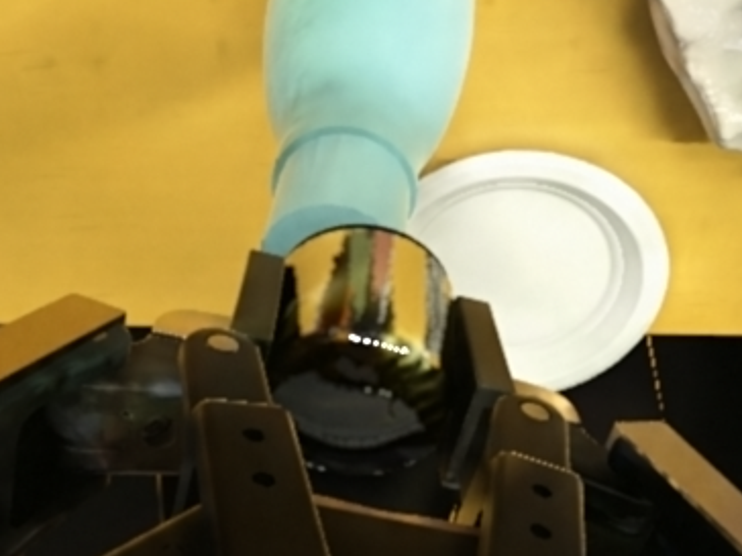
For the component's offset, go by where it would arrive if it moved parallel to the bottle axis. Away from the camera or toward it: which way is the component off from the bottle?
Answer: toward

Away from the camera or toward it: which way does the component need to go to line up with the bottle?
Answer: away

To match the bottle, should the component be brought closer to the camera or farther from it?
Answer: Farther

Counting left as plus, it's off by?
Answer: -8 mm

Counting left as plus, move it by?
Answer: 8 mm
